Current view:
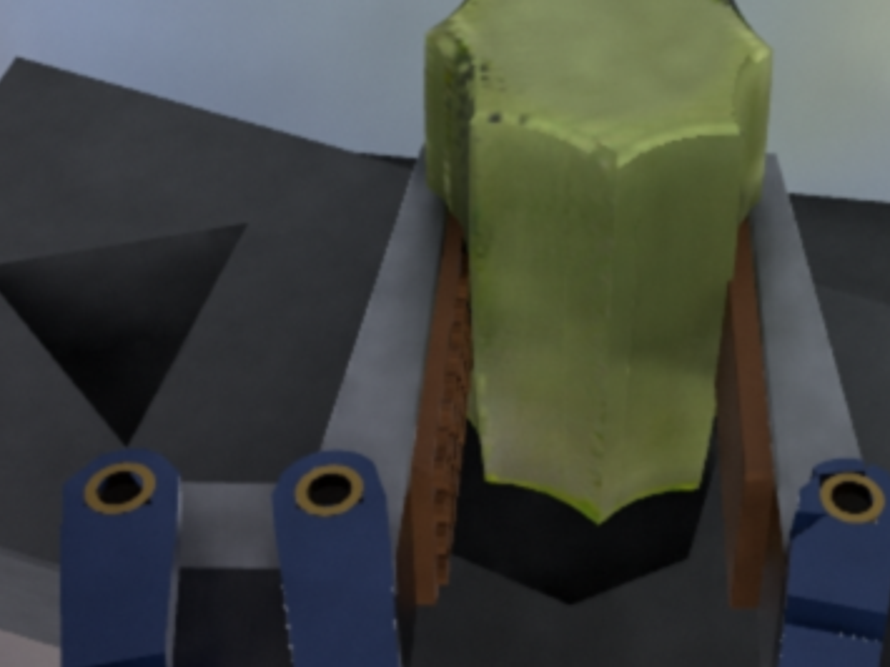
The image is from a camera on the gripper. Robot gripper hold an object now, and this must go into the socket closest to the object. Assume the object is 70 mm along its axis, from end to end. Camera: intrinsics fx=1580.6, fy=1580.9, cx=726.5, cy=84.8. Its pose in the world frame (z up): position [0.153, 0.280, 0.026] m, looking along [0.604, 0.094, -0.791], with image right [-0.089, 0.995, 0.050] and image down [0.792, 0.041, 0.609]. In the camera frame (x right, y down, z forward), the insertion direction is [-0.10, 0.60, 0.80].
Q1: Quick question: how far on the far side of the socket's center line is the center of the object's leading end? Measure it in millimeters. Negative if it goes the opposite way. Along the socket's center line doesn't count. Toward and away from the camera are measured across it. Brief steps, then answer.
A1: Leading end at (594, 403), socket at (568, 441)
Gap along the axis ≈ 3.3 mm
Pushed straight in, it lands at (593, 413)
Its miss has a component of 28.6 px farther from the camera
Scale that way ≈ 6.62 px/mm
Offset = 28.6 / 6.62 = 4.3 mm
=> 4.3

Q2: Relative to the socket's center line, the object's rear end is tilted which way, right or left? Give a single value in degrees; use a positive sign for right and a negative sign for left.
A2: -1

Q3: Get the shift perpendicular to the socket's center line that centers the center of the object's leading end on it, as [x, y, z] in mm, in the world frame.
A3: [1.2, -3.4, 4.1]

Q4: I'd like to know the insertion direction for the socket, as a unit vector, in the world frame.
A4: [0.96, 0.00, -0.27]

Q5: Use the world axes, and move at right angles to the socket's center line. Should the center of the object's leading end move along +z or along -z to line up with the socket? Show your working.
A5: Move right ≈ -3.3 mm, along [0.01, 1.00, 0.02]
Move farther from the camera ≈ -4.3 mm, along [-0.27, 0.03, -0.96]
z: -3.3 × 0.02 + -4.3 × -0.96 = 4.1 mm
=> +z

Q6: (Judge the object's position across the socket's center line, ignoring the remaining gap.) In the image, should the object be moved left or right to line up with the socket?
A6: Left

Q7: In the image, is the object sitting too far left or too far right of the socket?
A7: Right

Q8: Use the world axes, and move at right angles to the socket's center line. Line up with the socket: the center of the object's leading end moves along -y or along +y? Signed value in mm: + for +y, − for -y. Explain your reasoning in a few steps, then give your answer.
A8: Move right ≈ -3.3 mm, along [0.01, 1.00, 0.02]
Move farther from the camera ≈ -4.3 mm, along [-0.27, 0.03, -0.96]
y: -3.3 × 1.0 + -4.3 × 0.03 = -3.4 mm
=> -3.4

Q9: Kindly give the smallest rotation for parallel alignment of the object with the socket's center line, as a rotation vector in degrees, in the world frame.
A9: [0, 9, -1]

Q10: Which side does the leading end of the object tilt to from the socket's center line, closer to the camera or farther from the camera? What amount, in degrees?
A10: closer, 9 degrees

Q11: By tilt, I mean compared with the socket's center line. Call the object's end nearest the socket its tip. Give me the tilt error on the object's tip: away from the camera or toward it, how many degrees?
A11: Toward the camera, 9°

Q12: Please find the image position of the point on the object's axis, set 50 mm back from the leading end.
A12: (604, 158)

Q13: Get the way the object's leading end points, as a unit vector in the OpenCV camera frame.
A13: [-0.08, 0.72, 0.69]

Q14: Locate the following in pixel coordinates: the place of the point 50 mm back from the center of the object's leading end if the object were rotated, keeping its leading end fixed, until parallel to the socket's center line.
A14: (608, 214)

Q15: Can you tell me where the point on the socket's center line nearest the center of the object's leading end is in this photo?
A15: (568, 431)
